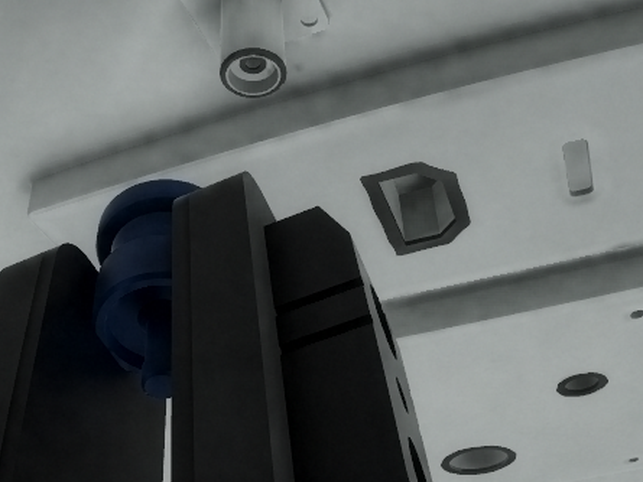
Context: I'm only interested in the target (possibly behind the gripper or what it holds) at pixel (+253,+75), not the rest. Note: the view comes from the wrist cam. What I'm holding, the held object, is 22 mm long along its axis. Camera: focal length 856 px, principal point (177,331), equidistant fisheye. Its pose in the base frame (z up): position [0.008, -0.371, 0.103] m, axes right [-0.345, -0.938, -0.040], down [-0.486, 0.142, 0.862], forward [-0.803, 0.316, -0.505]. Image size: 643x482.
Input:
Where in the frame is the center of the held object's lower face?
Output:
(166,234)
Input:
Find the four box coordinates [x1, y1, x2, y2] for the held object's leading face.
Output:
[98, 176, 235, 286]
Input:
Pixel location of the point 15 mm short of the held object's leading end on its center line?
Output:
(162,330)
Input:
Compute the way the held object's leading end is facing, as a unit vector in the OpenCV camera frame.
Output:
[0.02, -0.68, 0.74]
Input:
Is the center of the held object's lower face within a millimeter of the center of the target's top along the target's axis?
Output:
no
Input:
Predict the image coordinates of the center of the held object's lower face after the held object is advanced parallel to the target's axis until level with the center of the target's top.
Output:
(176,69)
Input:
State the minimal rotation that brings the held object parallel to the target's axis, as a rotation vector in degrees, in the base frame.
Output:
[-7, -16, 0]
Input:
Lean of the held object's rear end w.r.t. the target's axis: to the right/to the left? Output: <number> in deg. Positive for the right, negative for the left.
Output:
1.4
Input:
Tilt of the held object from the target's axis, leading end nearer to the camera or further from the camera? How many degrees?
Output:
further, 17.0 degrees
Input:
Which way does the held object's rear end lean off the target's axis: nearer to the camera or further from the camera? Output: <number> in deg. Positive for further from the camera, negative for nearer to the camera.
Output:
-17.0
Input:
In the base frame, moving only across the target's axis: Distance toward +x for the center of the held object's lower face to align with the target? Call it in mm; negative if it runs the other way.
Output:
-4
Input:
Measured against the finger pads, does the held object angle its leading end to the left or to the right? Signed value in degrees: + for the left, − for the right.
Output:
0.0
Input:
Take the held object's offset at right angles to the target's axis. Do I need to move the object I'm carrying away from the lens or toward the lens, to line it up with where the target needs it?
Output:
I need to move it away from the lens.
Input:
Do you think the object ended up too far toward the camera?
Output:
Yes
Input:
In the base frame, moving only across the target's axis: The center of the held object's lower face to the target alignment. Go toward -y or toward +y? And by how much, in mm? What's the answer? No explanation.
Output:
-y, 9 mm
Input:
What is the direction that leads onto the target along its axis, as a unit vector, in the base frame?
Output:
[0.00, 0.00, -1.00]
